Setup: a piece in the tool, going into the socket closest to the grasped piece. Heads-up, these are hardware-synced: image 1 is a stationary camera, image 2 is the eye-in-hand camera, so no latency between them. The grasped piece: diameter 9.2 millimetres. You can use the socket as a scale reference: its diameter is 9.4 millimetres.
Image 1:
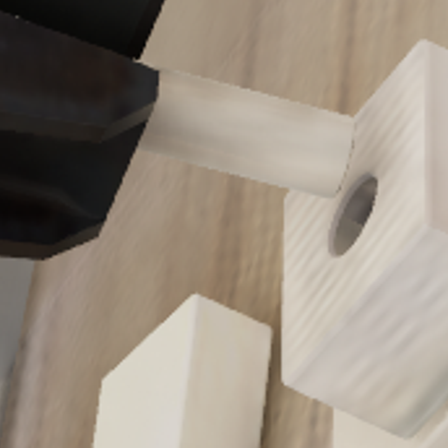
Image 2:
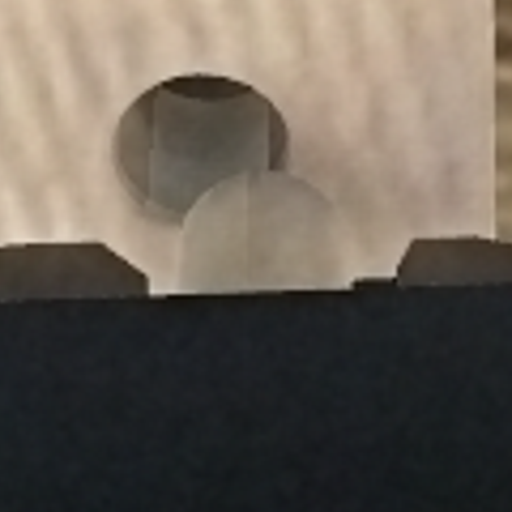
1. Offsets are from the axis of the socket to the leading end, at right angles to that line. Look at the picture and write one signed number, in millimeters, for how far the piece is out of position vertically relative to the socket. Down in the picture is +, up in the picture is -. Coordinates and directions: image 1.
-5.1 mm

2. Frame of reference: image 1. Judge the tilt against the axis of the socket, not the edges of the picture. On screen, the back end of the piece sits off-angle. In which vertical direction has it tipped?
Down

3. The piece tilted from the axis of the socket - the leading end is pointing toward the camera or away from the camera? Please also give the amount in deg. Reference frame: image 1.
toward, 10 degrees

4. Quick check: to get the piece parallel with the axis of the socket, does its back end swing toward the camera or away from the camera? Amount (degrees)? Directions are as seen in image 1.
toward, 10 degrees
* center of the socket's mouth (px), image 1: (350, 213)
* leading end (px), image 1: (343, 158)
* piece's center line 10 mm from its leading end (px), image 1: (254, 135)
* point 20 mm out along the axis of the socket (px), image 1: (192, 139)
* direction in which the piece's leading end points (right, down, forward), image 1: [0.95, 0.24, 0.20]
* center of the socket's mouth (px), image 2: (202, 154)
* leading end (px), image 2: (263, 247)
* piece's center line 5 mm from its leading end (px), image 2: (262, 280)
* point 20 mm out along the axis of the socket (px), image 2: (187, 379)
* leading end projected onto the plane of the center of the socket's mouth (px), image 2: (264, 211)
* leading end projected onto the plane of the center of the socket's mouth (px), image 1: (370, 171)
